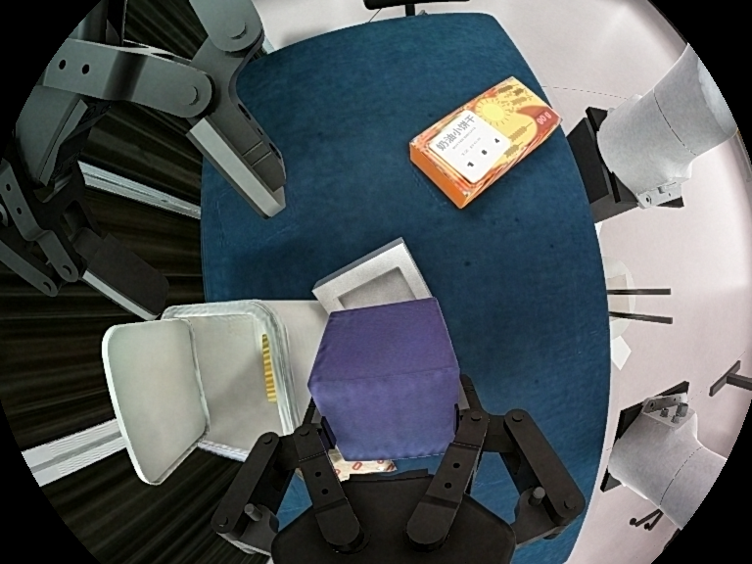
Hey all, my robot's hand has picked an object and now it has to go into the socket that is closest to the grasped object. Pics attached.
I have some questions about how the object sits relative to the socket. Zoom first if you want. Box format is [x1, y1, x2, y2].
[220, 230, 510, 520]
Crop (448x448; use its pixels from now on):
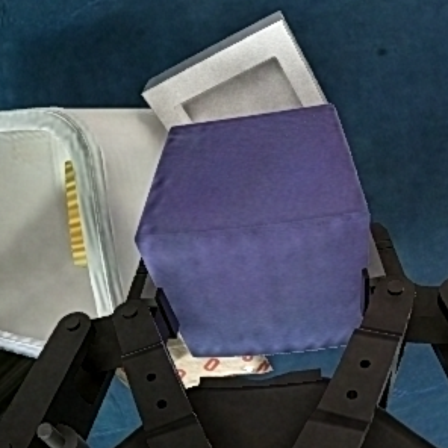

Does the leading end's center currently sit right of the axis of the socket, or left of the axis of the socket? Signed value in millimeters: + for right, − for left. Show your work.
Leading end at (263, 181), socket at (251, 129)
Gap along the axis ≈ 74.9 mm
Pushed straight in, it lands at (260, 108)
Its miss has a component of 9.2 px right
Scale that way ≈ 1.6 px/mm
Offset = 9.2 / 1.6 = 5.7 mm
Answer: 5.7

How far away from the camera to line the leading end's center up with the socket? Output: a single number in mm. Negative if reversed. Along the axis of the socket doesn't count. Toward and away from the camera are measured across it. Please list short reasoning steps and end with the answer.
Leading end at (263, 181), socket at (251, 129)
Gap along the axis ≈ 74.9 mm
Pushed straight in, it lands at (260, 108)
Its miss has a component of 20.5 px towards the camera
Scale that way ≈ 1.41 px/mm
Offset = 20.5 / 1.41 = 14.5 mm
Answer: 14.5

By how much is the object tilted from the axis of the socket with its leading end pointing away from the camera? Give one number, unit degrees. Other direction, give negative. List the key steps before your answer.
If it were straight, the object would be seen about 37° from end-on
It's seen about 38° from end-on
Its back end leans 38 - 37 = 1° away from the camera, so its leading end points towards the camera
Answer: -1

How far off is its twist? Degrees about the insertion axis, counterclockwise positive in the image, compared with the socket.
-19

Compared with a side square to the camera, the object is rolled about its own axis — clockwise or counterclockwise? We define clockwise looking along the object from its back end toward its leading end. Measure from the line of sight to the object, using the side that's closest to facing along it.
Counterclockwise
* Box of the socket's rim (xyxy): [173, 55, 326, 190]
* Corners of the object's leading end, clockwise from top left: (171, 124), (333, 101), (341, 226), (206, 242)
